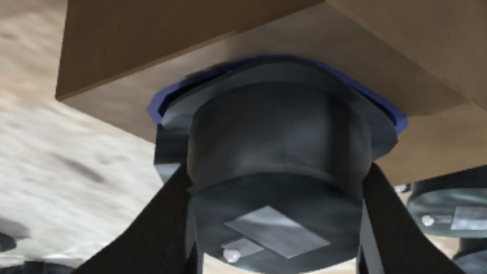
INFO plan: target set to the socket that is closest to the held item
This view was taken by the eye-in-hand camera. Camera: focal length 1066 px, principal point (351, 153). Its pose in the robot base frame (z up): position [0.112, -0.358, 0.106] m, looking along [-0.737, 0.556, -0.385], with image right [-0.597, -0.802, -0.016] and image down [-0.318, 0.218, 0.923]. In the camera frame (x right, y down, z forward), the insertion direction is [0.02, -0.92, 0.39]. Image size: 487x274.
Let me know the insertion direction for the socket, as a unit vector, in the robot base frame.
[0.00, 0.00, -1.00]
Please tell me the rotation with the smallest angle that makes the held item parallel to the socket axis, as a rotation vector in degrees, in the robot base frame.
[-6, -6, 0]
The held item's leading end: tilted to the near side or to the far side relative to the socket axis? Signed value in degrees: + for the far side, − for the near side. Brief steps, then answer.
If it were straight, the held item would be seen about 66° from end-on
It's seen about 57° from end-on
Its back end leans 66 - 57 = 9° to the near side, so its leading end points to the far side
So: 9
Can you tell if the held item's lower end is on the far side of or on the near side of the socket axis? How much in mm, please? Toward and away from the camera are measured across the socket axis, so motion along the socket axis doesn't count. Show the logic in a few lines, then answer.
Leading end at (274, 128), socket at (273, 117)
Gap along the axis ≈ 3.9 mm
Pushed straight in, it lands at (275, 108)
Its miss has a component of 8.7 px to the near side
Scale that way ≈ 2.31 px/mm
Offset = 8.7 / 2.31 = 3.8 mm
So: near side, 3.8 mm
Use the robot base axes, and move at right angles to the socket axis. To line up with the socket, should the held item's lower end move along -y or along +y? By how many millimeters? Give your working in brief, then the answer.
Move right ≈ -0.2 mm, along [-0.66, -0.75, 0.00]
Move to the far side ≈ 3.8 mm, along [-0.75, 0.66, 0.00]
y: -0.2 × -0.75 + 3.8 × 0.66 = 2.7 mm
So: +y, 2.7 mm
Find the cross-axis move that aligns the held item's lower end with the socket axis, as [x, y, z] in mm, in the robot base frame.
[-2.7, 2.7, 0.0]
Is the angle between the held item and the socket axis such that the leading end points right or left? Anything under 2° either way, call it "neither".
neither
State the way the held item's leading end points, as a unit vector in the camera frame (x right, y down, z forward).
[-0.01, -0.86, 0.52]
